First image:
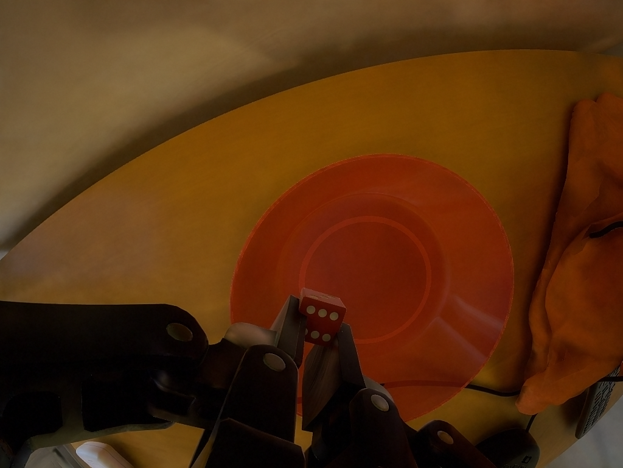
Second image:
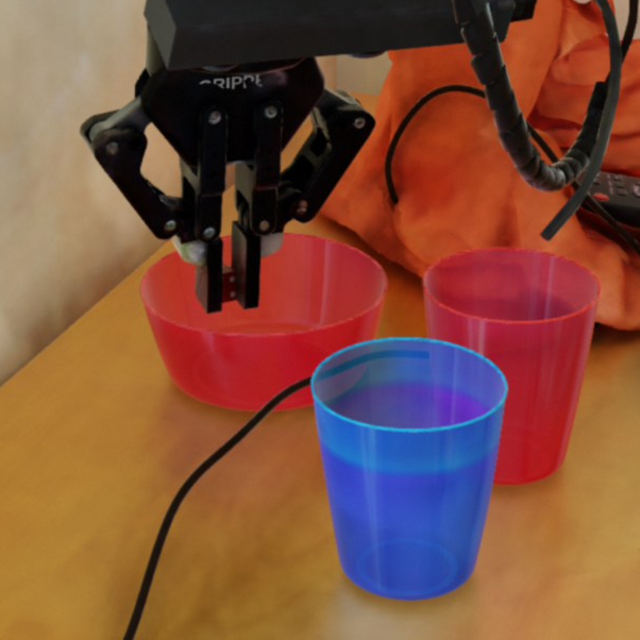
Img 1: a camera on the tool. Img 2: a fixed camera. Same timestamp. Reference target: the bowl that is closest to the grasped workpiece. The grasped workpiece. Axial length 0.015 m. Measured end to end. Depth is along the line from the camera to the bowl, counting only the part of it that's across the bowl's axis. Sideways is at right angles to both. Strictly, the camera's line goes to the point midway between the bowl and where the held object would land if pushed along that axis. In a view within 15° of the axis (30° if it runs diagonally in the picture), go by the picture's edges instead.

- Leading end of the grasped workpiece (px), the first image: (315, 310)
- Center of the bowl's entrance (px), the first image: (388, 314)
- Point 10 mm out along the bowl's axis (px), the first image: (396, 325)
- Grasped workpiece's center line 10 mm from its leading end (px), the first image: (317, 319)
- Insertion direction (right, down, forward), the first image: [0.00, -0.10, 1.00]
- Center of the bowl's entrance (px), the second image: (263, 283)
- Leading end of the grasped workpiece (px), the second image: (219, 298)
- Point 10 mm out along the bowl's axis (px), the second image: (263, 264)
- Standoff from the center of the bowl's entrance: 1.1 mm
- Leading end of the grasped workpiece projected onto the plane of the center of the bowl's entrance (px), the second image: (219, 300)
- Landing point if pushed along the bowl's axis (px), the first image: (315, 309)

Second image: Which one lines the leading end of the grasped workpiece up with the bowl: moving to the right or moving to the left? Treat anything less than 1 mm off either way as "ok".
Right

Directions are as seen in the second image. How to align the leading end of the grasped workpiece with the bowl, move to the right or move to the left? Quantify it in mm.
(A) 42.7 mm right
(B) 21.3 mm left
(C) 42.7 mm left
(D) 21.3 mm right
D

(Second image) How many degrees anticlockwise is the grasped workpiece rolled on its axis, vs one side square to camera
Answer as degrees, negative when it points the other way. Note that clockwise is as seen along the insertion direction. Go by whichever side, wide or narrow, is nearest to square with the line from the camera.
+28

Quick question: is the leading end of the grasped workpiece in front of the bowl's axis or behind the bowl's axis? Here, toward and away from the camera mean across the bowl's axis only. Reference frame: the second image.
In front

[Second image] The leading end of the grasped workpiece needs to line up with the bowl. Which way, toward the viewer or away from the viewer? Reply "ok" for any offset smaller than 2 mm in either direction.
Away

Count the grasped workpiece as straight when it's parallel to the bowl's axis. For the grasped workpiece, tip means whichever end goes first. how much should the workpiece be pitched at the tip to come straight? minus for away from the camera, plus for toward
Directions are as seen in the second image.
-6°

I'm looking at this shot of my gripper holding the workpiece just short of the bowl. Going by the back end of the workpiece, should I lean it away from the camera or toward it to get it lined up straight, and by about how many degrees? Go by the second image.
Toward the camera, 6°
